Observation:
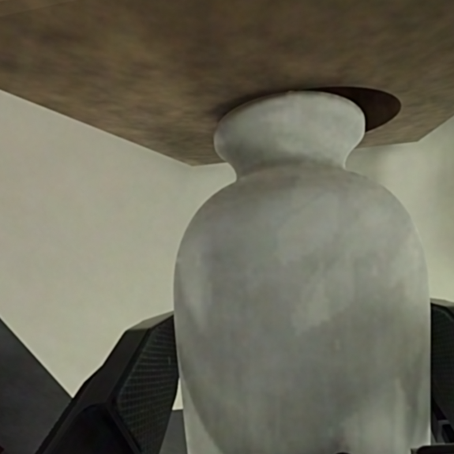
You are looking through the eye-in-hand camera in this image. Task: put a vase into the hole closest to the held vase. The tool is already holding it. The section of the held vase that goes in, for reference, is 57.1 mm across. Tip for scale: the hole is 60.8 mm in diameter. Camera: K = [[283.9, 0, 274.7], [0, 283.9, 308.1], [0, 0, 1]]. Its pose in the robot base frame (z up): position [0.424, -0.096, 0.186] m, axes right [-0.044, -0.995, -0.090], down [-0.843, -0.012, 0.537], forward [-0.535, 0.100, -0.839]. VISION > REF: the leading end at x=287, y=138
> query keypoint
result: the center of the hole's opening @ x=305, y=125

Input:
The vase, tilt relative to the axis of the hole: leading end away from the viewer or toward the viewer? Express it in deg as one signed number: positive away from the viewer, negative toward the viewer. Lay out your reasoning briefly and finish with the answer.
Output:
If it were straight, the vase would be seen about 77° from end-on
It's seen about 66° from end-on
Its rear end leans 77 - 66 = 11° toward the viewer, so its leading end points away from the viewer
So: 11

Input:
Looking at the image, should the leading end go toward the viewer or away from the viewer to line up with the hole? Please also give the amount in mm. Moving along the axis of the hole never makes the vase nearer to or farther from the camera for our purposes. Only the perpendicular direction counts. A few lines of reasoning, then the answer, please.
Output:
Leading end at x=287, y=138, hole at x=305, y=125
Gap along the axis ≈ 6.3 mm
Pushed straight in, it lands at x=286, y=115
Its miss has a component of 12.2 px toward the viewer
Scale that way ≈ 0.98 px/mm
Offset = 12.2 / 0.98 = 12.4 mm
So: away, 12.4 mm

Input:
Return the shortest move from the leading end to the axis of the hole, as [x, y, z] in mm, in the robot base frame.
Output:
[-2.8, -5.9, -12.2]

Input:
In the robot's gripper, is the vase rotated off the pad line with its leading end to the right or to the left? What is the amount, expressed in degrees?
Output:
0 degrees

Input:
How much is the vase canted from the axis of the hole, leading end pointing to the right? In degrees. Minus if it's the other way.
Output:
-1
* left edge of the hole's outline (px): x=220, y=134
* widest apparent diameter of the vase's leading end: 152 px
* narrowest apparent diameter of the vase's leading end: 73 px
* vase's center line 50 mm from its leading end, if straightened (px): x=296, y=292
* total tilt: 11 degrees
